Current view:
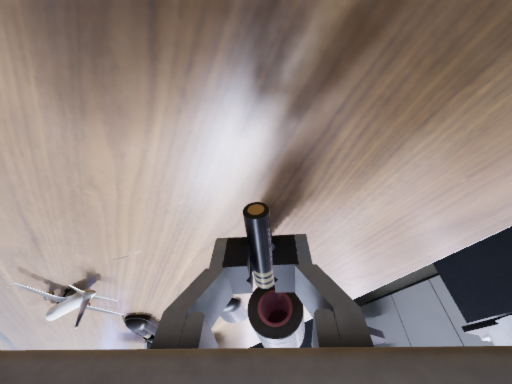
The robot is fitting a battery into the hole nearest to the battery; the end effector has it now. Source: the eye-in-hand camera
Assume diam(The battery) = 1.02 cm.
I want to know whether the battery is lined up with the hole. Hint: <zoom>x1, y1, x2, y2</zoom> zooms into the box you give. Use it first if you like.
<zoom>190, 220, 320, 350</zoom>
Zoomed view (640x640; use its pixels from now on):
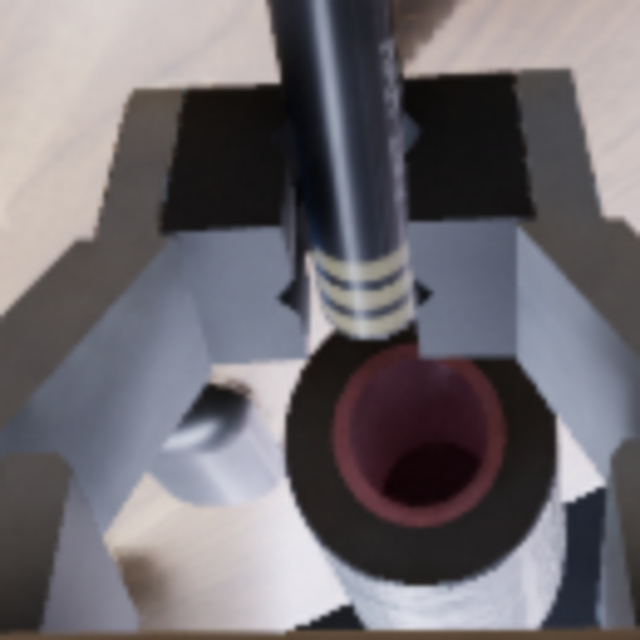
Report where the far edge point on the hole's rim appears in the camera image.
(397, 361)
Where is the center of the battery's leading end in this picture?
(371, 301)
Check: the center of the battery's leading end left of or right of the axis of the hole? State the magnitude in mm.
1 mm left
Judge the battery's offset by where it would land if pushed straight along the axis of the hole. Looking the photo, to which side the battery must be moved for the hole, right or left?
Right
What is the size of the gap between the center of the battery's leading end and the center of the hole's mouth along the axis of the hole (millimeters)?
19
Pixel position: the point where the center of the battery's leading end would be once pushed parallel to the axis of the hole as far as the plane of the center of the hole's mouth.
(393, 374)
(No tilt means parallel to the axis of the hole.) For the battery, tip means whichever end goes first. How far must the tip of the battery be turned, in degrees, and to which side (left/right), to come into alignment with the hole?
6 degrees, right
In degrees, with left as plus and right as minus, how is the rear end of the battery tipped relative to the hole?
-6°
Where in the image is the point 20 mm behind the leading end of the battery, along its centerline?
(352, 163)
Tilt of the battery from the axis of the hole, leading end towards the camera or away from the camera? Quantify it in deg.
10 deg towards
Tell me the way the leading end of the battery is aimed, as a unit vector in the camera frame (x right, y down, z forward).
[0.11, 0.83, 0.55]
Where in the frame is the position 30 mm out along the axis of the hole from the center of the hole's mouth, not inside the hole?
(382, 308)
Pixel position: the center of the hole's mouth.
(417, 429)
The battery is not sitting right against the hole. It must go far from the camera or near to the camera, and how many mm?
Near to the camera, by 6 mm.
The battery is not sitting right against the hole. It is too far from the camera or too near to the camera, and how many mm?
Too far from the camera, by 6 mm.
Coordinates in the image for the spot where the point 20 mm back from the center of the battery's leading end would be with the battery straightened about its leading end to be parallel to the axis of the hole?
(340, 201)
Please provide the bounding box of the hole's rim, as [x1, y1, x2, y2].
[349, 358, 488, 506]
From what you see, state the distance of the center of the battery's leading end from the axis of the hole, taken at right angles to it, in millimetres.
6
